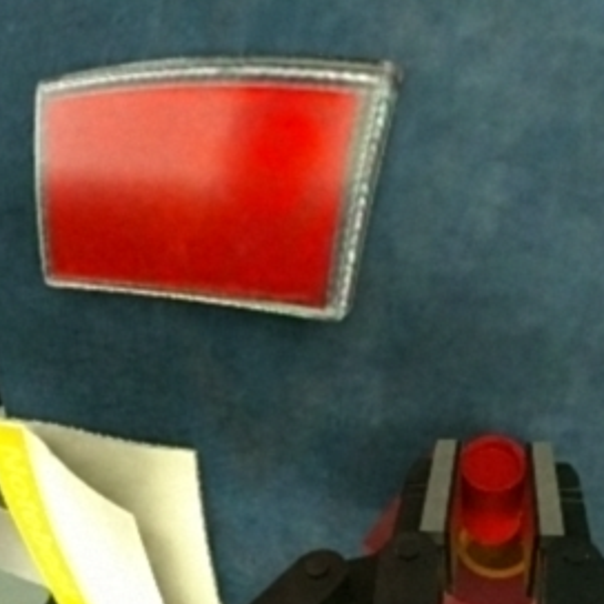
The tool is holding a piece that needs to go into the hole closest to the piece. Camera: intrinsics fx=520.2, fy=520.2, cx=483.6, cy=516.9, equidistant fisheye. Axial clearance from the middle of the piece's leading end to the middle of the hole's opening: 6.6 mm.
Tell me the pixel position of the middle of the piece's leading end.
(491, 519)
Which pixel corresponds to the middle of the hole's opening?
(497, 537)
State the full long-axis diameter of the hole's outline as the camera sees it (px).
71
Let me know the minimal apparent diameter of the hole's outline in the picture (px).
64
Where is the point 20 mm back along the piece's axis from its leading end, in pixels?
(492, 485)
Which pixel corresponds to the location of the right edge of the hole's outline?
(533, 540)
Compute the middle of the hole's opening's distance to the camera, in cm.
16.5 cm
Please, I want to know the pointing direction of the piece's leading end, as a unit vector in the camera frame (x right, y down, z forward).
[-0.01, 0.47, 0.88]
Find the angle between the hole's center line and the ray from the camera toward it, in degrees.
25.7
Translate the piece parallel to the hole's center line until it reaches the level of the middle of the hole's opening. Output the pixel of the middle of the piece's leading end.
(490, 528)
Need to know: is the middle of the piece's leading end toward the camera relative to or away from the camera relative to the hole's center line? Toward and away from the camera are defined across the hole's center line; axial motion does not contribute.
Away
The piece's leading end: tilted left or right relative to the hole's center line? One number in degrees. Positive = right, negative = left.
0.6
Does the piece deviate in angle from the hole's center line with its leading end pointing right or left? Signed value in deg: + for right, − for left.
0.6
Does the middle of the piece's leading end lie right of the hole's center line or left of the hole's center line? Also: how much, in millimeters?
2.5 mm left
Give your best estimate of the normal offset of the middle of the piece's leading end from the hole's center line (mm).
3.7
